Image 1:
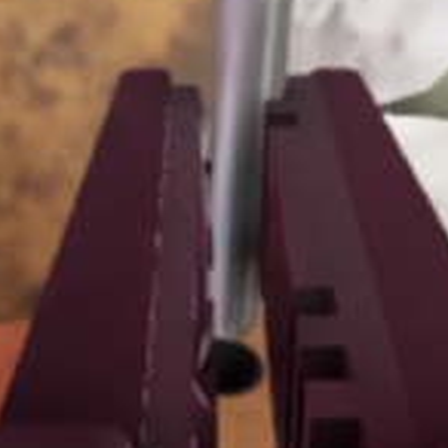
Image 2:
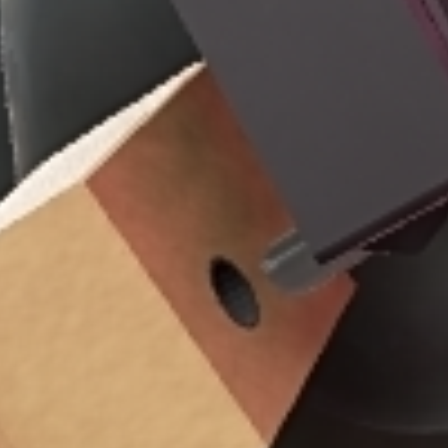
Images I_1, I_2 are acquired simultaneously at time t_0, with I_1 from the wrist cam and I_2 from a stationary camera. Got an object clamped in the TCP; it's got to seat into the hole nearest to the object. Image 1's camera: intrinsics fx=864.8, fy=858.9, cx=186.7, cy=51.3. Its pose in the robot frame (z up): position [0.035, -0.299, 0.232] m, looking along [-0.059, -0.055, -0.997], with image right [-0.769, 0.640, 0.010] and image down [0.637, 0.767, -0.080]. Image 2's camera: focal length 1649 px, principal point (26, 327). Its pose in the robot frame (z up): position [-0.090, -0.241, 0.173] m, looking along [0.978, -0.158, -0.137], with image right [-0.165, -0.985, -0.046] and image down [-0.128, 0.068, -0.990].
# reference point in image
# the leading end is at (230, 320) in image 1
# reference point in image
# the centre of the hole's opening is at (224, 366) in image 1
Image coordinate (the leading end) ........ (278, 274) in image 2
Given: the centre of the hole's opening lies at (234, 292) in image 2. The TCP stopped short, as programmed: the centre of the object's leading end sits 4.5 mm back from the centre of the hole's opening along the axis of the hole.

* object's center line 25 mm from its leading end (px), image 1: (252, 53)
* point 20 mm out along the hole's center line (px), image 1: (239, 162)
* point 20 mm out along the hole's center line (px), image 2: (436, 182)
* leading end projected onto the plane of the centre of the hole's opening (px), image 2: (235, 297)
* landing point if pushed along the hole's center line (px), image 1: (227, 362)
